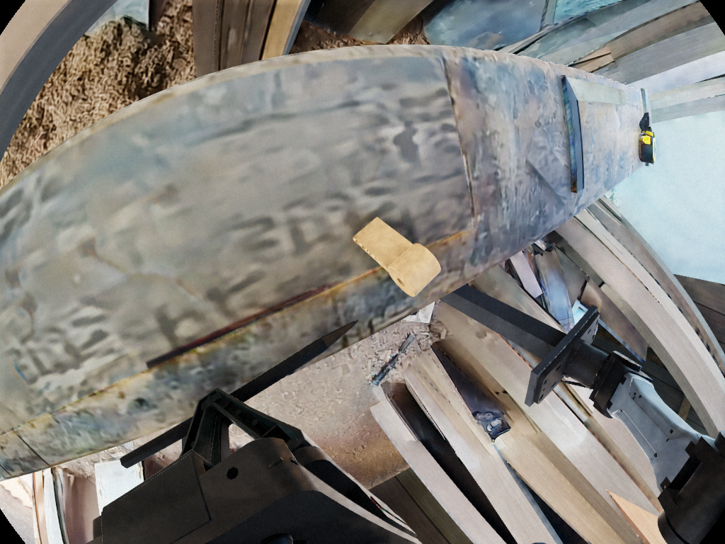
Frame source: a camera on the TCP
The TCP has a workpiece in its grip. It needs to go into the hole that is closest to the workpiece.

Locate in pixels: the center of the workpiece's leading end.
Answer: x=358, y=320

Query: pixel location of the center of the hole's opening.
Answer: x=400, y=282

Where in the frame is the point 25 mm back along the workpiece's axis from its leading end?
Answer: x=315, y=348

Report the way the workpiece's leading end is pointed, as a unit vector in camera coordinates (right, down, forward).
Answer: [0.81, -0.51, 0.29]

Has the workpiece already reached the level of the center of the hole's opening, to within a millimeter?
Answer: no

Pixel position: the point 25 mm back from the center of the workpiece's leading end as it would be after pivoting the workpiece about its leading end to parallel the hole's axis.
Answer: x=320, y=353

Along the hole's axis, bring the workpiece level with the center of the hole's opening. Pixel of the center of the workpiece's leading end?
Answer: x=400, y=281

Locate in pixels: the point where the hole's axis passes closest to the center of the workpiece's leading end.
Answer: x=358, y=320

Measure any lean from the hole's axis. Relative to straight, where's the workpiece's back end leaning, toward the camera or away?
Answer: It's leaning toward the camera.

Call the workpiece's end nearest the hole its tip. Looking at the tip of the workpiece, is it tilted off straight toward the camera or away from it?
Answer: Away

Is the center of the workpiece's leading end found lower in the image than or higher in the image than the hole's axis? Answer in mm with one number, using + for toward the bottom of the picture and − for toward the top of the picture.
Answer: -0.3

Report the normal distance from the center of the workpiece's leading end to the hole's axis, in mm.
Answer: 0.5
